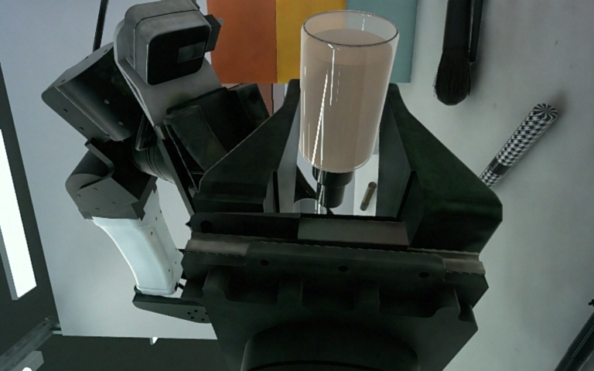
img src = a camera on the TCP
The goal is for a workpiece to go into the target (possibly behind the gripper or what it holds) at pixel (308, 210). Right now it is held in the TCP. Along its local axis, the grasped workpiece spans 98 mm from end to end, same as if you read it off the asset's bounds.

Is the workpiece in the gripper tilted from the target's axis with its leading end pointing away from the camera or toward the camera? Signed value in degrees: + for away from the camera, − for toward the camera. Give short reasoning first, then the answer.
Leading end at [329, 199]
50 mm back along its center line: [338, 128]
If it were straight, that would be at [338, 124]
The difference has a component of 4.4 px toward the camera
At about 1.05 px/mm, that's 4.4 / 1.05 = 4.2 mm
Its rear end leans asin(4.2 / 50) = 5° that way, so its leading end points away from the camera
Final answer: +5
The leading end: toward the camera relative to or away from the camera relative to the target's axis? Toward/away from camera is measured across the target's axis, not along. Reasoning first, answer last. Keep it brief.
Leading end at [329, 199], target at [308, 210]
Gap along the axis ≈ 16.6 mm
Pushed straight in, it lands at [327, 218]
Its miss has a component of 6.3 px toward the camera
Scale that way ≈ 1.14 px/mm
Offset = 6.3 / 1.14 = 5.5 mm
Final answer: toward
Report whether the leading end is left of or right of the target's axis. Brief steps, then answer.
Leading end at [329, 199], target at [308, 210]
Gap along the axis ≈ 16.6 mm
Pushed straight in, it lands at [327, 218]
Its miss has a component of 19.0 px right
Scale that way ≈ 1.6 px/mm
Offset = 19.0 / 1.6 = 11.9 mm
Final answer: right
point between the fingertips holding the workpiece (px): [340, 109]
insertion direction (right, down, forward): [-0.03, 0.76, 0.65]
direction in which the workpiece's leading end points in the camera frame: [-0.01, 0.70, 0.71]
